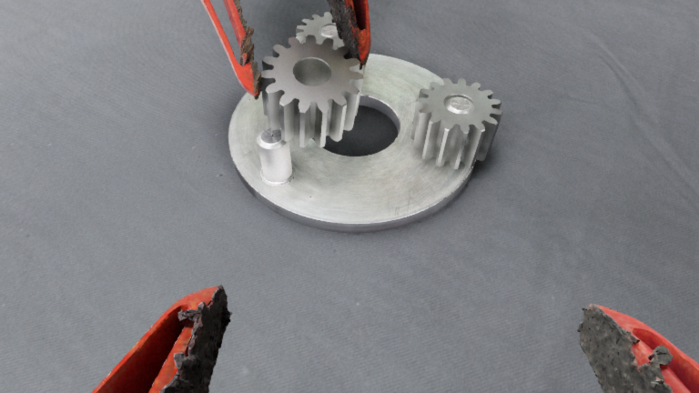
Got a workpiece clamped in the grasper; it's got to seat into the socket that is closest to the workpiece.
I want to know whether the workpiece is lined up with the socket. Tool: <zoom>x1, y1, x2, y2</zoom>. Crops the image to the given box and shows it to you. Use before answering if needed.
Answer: <zoom>160, 0, 510, 350</zoom>
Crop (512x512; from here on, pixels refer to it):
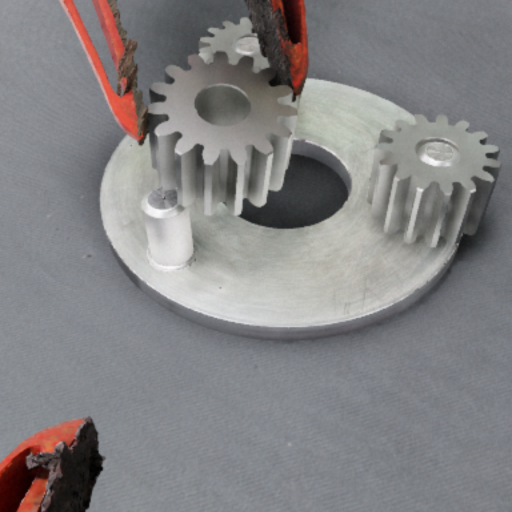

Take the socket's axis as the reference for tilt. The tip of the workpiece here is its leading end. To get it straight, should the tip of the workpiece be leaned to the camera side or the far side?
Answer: Lean it 12° to the camera side.

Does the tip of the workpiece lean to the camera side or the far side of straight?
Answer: It leans to the far side, by 12°.

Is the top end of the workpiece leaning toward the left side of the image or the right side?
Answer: Right side

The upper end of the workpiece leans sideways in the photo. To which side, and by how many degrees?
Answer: Right, 5°

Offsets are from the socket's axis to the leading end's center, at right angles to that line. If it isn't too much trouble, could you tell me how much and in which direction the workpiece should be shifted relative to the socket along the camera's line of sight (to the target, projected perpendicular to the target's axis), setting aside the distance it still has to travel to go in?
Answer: 26.8 mm away from the camera

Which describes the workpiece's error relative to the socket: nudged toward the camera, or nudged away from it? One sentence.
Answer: It's nudged toward the camera.
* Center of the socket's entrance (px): (283,180)
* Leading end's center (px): (220,160)
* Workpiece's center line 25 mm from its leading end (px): (222,105)
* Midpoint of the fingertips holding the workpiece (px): (216,117)
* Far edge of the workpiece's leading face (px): (222,109)
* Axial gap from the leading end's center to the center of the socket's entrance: 32.1 mm
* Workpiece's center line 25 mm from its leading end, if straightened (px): (215,92)
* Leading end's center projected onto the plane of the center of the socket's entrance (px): (225,231)
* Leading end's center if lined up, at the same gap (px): (285,109)
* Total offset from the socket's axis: 34.5 mm
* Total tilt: 13°
